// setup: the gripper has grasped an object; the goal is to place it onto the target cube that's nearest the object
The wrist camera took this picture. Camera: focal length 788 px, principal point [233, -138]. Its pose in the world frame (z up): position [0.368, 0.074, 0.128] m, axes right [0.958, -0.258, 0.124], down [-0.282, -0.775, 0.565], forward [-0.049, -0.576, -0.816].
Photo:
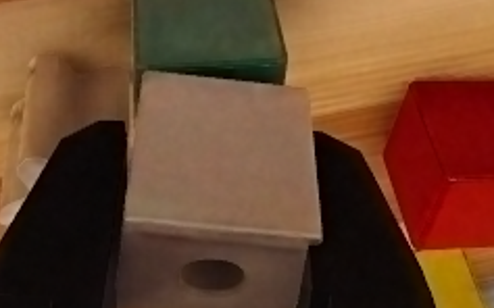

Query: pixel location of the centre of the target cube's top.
[210, 116]
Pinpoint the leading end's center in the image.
[215, 127]
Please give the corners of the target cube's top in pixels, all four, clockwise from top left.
[135, 70], [289, 61], [275, 157], [136, 167]
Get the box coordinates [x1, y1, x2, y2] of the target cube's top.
[135, 61, 289, 167]
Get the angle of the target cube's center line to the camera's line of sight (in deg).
53
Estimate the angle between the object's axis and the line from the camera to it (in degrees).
53
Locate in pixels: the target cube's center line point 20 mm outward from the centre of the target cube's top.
[221, 210]
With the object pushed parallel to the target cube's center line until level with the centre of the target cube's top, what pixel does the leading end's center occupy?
[213, 105]
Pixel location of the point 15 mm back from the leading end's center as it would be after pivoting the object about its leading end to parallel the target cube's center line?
[224, 199]
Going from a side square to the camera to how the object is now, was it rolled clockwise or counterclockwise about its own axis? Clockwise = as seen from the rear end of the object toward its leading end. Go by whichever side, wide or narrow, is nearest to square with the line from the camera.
clockwise
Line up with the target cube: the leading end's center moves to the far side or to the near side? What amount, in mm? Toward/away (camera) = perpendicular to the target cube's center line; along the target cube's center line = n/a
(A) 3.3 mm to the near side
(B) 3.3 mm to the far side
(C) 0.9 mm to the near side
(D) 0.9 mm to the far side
B
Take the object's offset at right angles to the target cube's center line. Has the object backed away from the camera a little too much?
No
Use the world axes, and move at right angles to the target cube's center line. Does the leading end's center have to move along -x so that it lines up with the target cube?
yes
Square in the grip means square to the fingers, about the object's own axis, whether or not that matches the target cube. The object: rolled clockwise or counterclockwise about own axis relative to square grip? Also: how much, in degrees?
6° clockwise
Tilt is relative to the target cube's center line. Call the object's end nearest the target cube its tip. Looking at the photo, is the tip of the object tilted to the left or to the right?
To the right.
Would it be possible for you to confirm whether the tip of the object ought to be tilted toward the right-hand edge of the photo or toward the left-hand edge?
It ought to be tilted toward the left-hand edge.
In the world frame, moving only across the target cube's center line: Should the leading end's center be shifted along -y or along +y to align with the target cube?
-y
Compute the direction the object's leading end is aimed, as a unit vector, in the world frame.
[0.13, -0.04, -0.99]
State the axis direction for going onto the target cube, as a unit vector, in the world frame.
[0.00, 0.00, -1.00]
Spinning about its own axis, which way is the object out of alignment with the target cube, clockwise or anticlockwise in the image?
It's out clockwise.
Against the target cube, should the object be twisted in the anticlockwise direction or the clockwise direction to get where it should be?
anticlockwise
